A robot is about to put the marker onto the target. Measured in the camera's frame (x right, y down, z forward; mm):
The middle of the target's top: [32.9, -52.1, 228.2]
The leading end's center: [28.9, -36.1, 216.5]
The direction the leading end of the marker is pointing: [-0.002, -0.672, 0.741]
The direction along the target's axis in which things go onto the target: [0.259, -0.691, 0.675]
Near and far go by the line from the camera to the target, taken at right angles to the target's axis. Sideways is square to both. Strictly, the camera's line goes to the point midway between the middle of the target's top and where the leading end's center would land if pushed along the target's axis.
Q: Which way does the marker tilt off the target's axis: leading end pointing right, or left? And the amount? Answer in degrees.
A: left, 14°
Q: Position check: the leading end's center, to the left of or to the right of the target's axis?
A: right
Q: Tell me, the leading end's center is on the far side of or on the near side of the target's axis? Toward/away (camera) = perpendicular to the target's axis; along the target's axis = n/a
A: far side
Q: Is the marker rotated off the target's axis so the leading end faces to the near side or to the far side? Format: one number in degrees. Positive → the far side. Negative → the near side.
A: 6
